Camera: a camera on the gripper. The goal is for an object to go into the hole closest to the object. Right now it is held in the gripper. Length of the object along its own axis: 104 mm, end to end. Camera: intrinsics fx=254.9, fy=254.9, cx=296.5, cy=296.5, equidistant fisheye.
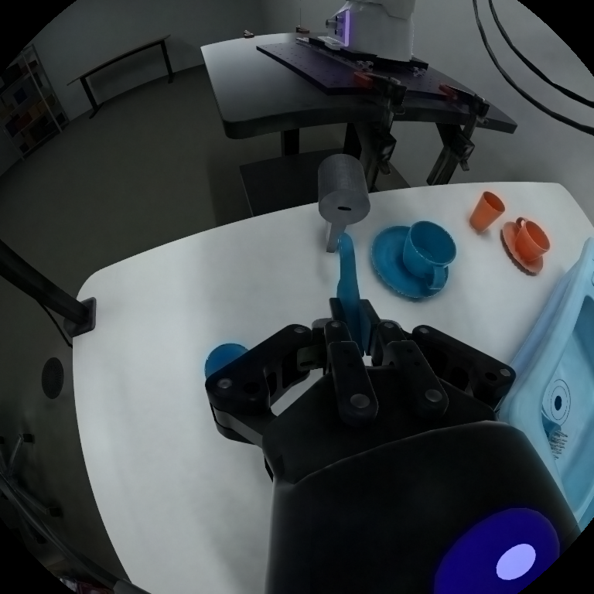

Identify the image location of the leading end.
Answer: (344, 233)
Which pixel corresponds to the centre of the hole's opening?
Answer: (344, 208)
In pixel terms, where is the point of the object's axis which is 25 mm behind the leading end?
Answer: (346, 256)
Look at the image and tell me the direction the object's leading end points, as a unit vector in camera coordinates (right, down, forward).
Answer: [0.05, -0.85, 0.52]
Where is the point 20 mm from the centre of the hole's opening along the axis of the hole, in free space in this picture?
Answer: (345, 224)
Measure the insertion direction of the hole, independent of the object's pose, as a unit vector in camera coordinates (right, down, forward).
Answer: [0.05, -0.91, 0.41]
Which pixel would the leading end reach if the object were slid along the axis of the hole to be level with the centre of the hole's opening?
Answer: (342, 204)
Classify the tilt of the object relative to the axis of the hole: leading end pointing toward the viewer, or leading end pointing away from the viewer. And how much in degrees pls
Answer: 7° away
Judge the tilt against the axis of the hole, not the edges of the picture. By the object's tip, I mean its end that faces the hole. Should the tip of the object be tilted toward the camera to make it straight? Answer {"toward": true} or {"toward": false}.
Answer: {"toward": true}
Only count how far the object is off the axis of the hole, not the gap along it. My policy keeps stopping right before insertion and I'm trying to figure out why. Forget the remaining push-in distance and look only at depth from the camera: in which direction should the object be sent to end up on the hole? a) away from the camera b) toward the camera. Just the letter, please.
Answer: a
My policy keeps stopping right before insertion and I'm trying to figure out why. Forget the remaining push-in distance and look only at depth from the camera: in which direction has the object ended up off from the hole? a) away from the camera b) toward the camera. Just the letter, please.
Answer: b
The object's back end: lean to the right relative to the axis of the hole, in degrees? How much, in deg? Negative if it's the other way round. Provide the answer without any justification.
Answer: 1
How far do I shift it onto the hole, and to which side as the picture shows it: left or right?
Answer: 1.7 mm to the right
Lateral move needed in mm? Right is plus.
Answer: 1.7 mm
